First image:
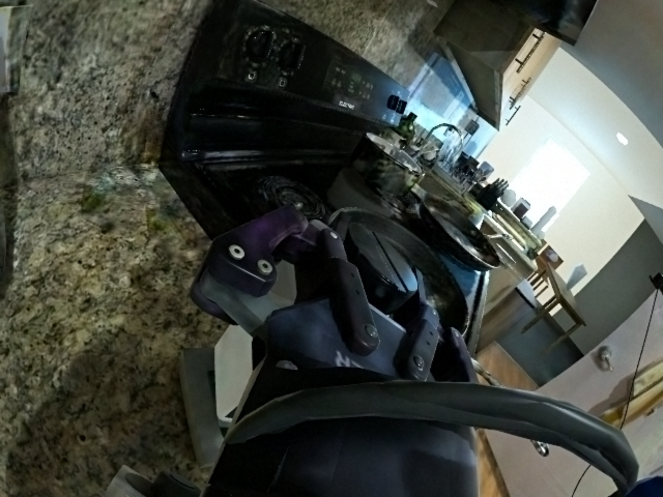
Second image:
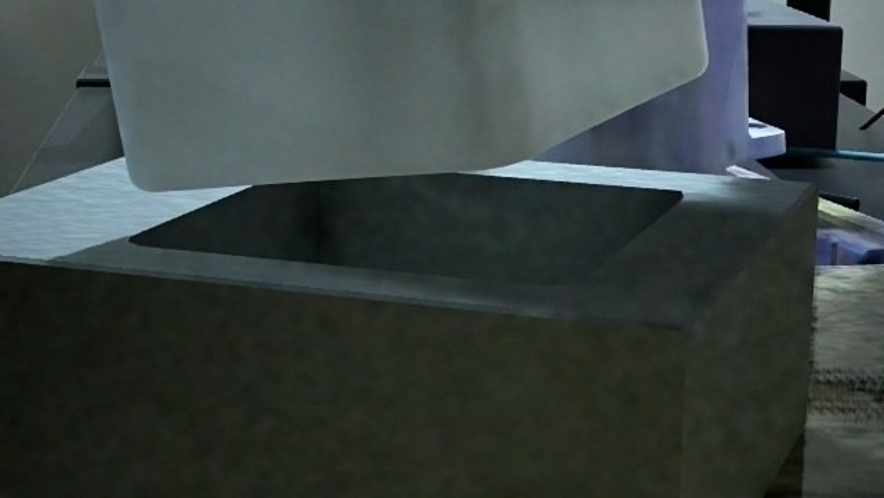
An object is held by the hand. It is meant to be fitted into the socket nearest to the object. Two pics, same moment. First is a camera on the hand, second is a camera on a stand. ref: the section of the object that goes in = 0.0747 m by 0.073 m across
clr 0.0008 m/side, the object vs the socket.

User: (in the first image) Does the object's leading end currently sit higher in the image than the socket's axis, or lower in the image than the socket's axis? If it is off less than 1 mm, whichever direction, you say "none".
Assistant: Higher

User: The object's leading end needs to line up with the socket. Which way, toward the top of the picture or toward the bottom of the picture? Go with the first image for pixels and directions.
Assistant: Down

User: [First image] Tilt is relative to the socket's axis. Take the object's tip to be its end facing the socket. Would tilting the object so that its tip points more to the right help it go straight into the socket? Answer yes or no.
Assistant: yes

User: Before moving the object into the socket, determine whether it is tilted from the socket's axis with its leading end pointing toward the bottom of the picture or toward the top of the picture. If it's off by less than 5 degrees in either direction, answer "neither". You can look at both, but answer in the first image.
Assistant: Down

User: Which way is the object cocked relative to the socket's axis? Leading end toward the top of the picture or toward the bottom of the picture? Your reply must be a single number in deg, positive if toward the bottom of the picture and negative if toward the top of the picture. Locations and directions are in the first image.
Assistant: 7

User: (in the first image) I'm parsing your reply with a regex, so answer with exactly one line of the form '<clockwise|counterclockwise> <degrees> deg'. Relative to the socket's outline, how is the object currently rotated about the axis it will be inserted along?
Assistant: clockwise 11 deg

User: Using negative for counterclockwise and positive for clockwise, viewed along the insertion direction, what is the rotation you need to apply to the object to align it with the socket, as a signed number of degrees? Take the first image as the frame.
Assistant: -11°
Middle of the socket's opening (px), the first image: (251, 395)
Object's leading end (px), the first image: (252, 386)
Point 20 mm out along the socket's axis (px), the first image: (257, 388)
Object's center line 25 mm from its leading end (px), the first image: (265, 375)
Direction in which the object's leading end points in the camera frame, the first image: [-0.61, 0.70, 0.39]
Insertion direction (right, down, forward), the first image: [-0.49, 0.69, 0.53]
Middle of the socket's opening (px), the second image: (423, 215)
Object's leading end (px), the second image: (431, 131)
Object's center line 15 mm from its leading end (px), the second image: (414, 41)
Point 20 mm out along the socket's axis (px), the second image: (424, 97)
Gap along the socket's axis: 15.0 mm
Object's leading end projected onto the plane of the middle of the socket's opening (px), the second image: (430, 221)
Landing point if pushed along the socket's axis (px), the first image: (247, 392)

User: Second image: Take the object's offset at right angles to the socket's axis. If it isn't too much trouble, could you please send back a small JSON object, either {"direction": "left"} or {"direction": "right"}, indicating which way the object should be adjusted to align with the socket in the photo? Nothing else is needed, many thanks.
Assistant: {"direction": "left"}

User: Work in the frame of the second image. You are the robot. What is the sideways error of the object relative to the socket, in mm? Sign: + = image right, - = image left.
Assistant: +1.2 mm

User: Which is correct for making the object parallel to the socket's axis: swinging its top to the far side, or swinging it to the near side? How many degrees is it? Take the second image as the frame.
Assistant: Near side, 1 degree

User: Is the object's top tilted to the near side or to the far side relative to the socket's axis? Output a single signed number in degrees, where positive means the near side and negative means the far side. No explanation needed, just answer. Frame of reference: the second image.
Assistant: -1
